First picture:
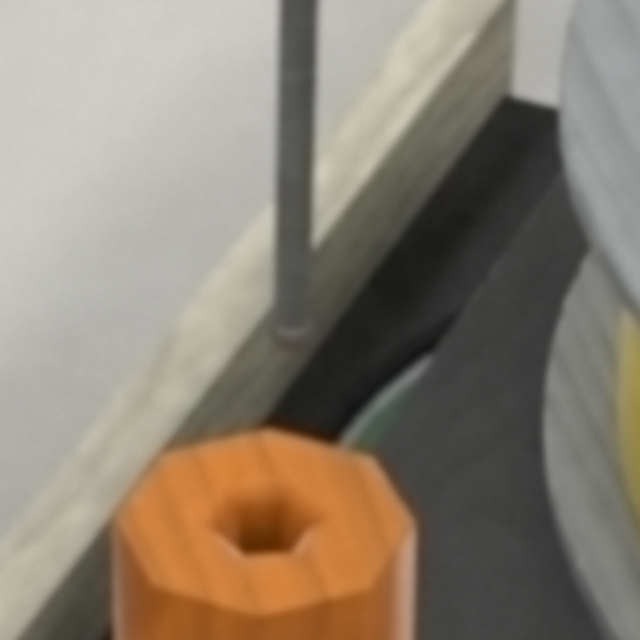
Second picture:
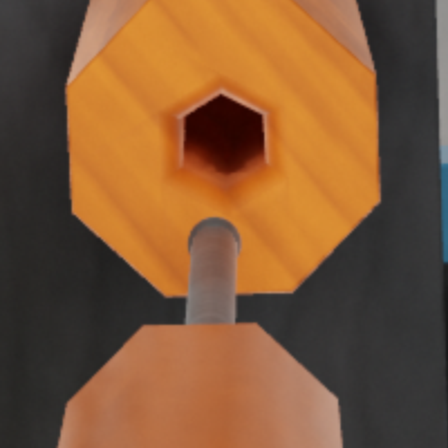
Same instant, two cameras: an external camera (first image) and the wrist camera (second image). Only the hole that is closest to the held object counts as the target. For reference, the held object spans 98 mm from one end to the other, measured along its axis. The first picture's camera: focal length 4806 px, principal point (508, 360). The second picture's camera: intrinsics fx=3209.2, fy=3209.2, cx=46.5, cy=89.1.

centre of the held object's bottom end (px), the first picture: (290, 348)
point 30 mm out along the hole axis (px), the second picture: (222, 237)
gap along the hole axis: 14.6 mm
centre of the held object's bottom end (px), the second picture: (214, 237)
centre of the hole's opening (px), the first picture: (264, 519)
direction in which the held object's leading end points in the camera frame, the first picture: [-0.05, 0.81, 0.59]
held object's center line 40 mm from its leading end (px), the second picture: (205, 406)
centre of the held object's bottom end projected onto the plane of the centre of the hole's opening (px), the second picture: (215, 192)
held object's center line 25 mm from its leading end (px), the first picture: (297, 76)
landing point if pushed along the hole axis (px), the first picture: (289, 496)
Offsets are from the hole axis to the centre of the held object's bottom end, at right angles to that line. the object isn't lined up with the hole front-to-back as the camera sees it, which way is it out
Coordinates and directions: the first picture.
back, away from the camera
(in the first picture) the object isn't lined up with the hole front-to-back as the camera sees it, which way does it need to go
forward, toward the camera
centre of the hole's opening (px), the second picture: (223, 144)
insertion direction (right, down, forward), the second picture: [0.05, -0.17, 0.98]
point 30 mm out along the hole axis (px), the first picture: (265, 205)
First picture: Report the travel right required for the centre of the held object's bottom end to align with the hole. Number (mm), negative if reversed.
-2.0
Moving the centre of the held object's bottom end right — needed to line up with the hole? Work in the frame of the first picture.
no
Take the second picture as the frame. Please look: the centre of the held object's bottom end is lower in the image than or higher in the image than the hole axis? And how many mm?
lower, 3.5 mm
